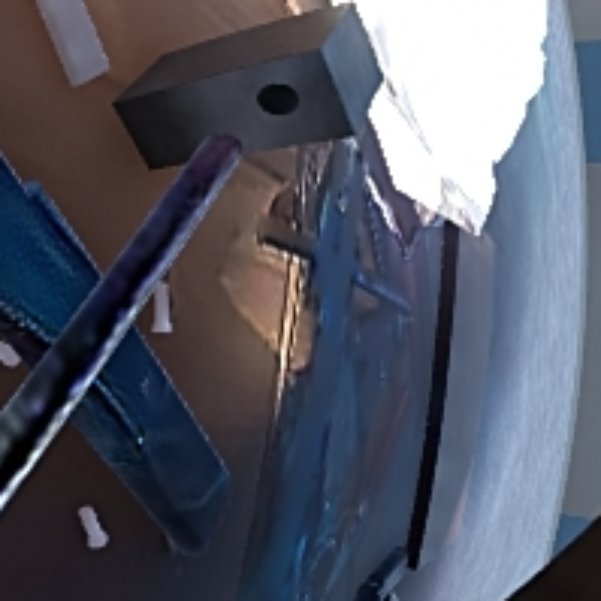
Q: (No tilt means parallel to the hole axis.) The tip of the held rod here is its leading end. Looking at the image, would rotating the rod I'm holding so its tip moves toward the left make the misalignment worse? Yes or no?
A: Yes
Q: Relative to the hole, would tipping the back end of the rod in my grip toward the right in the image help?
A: No
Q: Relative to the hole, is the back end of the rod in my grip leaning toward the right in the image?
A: Yes
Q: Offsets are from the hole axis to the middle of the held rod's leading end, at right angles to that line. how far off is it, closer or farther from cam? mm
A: farther, 3.2 mm
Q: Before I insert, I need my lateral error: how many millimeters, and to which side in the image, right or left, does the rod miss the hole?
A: 3.4 mm, left
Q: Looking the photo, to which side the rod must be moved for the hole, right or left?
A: Right
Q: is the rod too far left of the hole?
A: yes
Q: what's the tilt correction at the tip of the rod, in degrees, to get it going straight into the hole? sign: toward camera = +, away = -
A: +3°
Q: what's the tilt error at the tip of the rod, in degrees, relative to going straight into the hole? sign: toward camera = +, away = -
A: -3°
